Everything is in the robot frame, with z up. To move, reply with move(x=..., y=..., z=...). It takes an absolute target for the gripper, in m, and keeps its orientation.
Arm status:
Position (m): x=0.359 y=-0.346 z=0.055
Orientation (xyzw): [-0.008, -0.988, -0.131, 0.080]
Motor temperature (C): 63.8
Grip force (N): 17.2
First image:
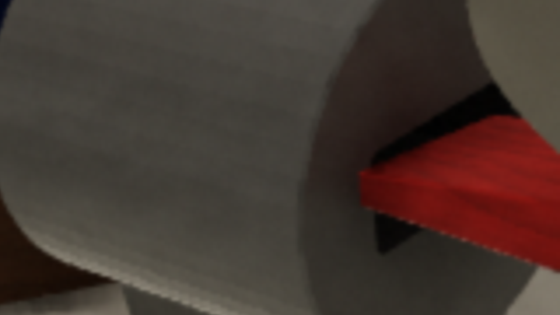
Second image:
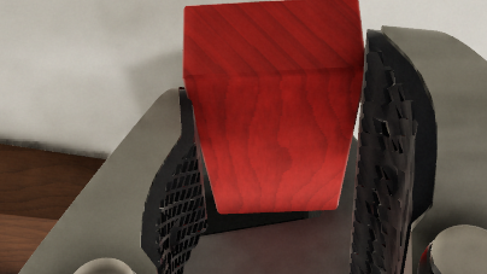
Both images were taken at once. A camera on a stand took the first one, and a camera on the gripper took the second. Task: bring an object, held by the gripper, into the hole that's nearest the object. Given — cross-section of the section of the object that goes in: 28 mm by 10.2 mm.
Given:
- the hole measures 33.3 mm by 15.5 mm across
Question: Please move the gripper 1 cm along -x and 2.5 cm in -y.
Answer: move(x=0.349, y=-0.371, z=0.055)
